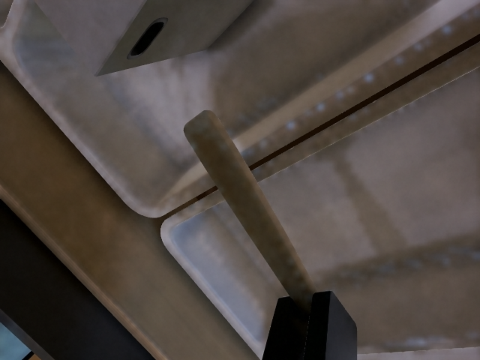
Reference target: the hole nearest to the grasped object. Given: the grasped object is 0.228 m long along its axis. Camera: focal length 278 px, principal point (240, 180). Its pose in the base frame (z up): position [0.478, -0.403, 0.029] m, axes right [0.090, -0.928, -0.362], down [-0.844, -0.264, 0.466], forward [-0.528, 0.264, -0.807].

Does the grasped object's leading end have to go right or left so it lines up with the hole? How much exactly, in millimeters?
2.5 mm right
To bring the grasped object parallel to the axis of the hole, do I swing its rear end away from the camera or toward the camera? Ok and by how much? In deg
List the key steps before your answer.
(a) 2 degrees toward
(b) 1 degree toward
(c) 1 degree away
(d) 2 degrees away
Leading end at (195, 117)
50 mm back along its center line: (268, 236)
If it were straight, that would be at (277, 228)
The difference has a component of 2.1 px toward the camera
At about 1.11 px/mm, that's 2.1 / 1.11 = 1.9 mm
Its rear end leans asin(1.9 / 50) = 2° that way, so its leading end points away from the camera
So: d
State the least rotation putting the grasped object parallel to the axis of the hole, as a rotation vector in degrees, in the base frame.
[3, -3, 3]
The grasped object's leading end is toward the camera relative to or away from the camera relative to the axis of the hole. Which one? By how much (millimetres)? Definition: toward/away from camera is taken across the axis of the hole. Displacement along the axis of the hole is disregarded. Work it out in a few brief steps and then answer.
Leading end at (195, 117), hole at (146, 39)
Gap along the axis ≈ 31.3 mm
Pushed straight in, it lands at (134, 35)
Its miss has a component of 11.2 px toward the camera
Scale that way ≈ 1.26 px/mm
Offset = 11.2 / 1.26 = 8.9 mm
So: 8.9 mm toward
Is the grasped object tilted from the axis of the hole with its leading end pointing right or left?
Right
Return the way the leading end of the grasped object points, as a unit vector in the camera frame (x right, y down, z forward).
[-0.51, -0.84, -0.16]
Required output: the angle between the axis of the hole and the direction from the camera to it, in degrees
70
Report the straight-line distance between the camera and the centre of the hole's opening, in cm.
11.3 cm
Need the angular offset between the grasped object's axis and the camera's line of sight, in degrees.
83
